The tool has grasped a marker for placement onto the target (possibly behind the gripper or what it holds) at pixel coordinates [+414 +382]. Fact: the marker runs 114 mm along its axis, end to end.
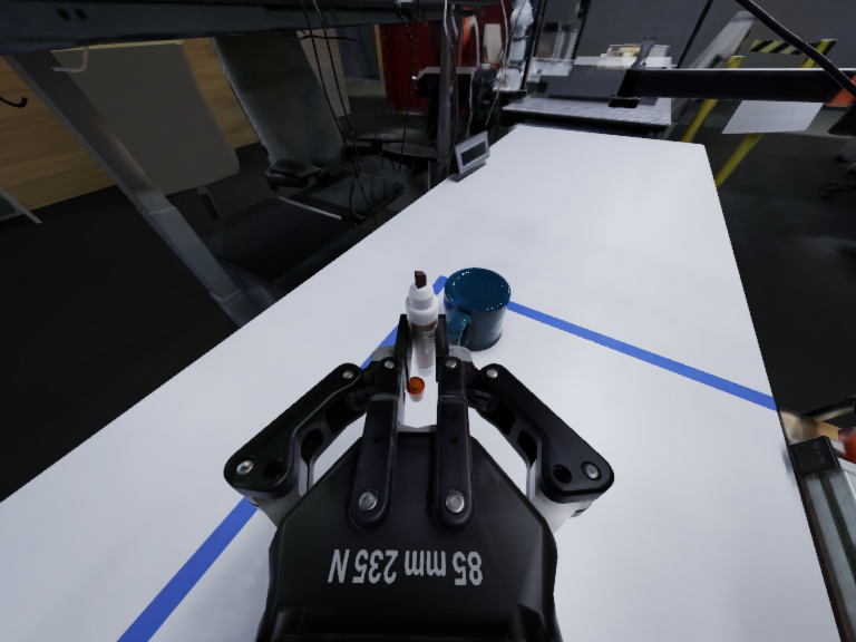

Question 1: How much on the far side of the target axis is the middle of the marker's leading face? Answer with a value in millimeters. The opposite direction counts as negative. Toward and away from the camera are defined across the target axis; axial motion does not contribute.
-7.2
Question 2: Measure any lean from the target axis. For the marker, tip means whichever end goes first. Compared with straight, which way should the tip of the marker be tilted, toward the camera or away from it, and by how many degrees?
Toward the camera, 9.9°
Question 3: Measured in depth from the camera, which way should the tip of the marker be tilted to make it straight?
Toward the camera
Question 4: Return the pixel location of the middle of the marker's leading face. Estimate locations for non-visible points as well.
[425, 366]
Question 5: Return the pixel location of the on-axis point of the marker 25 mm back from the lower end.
[424, 353]
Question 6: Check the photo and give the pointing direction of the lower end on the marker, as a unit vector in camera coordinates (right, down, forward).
[0.01, 0.52, 0.86]
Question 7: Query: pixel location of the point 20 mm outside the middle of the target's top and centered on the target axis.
[413, 371]
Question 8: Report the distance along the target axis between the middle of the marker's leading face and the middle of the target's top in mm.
39.2 mm
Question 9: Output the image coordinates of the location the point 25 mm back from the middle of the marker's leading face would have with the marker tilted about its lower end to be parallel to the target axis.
[424, 348]
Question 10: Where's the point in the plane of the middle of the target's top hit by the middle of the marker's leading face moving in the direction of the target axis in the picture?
[426, 388]
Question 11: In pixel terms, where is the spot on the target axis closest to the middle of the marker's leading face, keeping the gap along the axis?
[411, 360]
